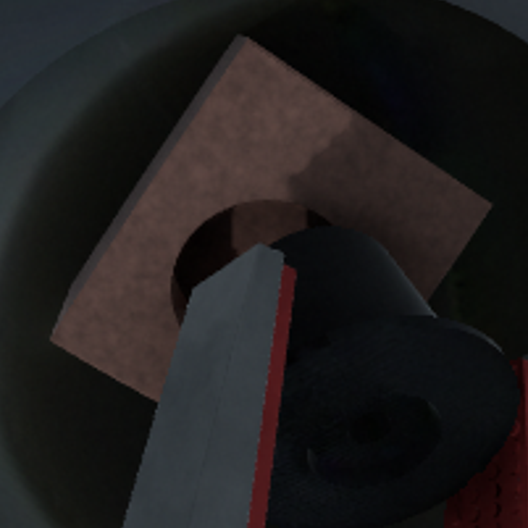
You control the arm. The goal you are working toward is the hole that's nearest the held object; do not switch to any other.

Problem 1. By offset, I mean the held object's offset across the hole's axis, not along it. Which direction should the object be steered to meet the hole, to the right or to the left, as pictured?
It should be steered to the left.
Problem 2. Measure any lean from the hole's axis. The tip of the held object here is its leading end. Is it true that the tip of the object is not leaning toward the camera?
No
